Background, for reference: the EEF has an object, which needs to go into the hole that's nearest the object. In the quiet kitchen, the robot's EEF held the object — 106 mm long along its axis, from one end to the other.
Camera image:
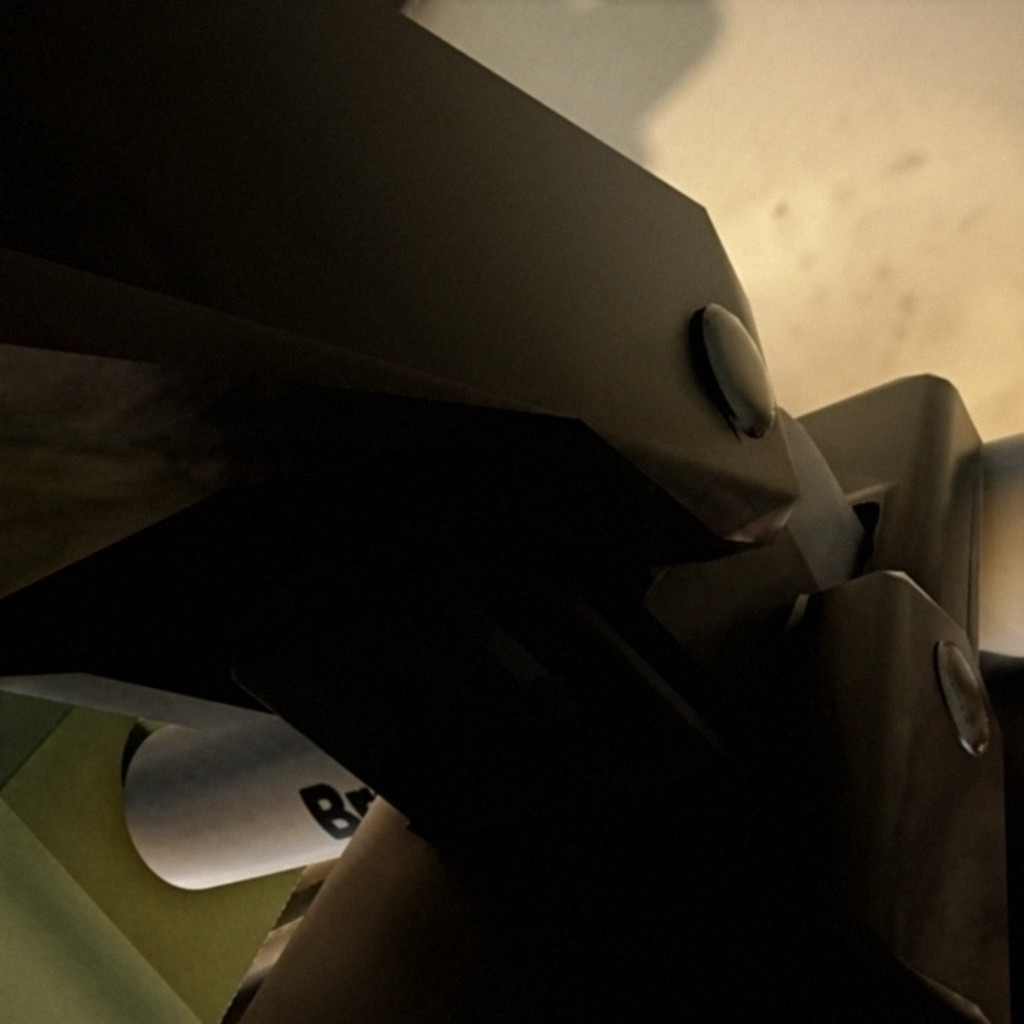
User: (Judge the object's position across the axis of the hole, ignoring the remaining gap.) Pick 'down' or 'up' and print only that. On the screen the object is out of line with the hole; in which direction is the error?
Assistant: down
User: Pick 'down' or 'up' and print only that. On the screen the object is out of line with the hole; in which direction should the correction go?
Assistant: up
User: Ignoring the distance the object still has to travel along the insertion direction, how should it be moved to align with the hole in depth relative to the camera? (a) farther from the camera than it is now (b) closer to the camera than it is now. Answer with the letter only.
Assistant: a
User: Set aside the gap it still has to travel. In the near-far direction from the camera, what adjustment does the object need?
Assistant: Move it farther from the camera.
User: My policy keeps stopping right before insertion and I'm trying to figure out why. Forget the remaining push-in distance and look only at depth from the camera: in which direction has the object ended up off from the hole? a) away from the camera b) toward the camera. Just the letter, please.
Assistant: b
